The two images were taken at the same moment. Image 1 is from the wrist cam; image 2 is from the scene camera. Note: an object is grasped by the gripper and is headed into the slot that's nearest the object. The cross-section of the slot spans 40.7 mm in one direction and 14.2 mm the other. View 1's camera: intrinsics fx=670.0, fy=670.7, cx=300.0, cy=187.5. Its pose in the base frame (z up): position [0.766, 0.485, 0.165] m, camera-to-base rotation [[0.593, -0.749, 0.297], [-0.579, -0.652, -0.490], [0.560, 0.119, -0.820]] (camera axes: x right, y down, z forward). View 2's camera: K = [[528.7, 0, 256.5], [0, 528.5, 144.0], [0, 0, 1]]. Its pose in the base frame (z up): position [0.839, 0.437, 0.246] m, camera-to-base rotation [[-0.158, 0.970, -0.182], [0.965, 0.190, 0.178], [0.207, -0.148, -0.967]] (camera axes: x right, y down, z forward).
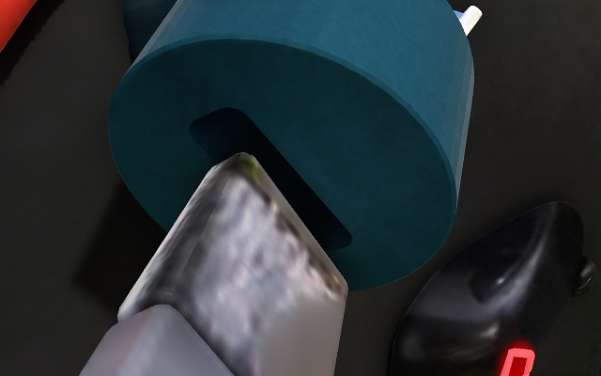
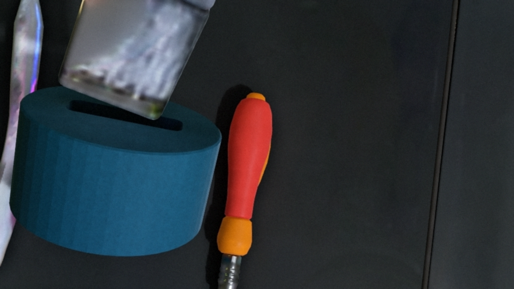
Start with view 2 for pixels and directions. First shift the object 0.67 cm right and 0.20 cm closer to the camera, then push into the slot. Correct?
Not yet. Swing the object's tail end 11 degrees left and 16 degrees farther from the camera, pivoting on its leading end. Then make that move, and slide it straight in.
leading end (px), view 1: (283, 227)
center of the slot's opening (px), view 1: (274, 187)
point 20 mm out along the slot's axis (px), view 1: (242, 268)
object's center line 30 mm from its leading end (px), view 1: (247, 327)
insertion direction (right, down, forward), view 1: [0.26, -0.72, 0.65]
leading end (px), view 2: (109, 99)
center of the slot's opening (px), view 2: (126, 115)
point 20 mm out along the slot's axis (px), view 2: (136, 61)
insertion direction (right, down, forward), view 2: [-0.24, 0.92, 0.30]
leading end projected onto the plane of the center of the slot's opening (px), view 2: (107, 110)
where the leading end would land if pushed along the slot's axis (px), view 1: (289, 211)
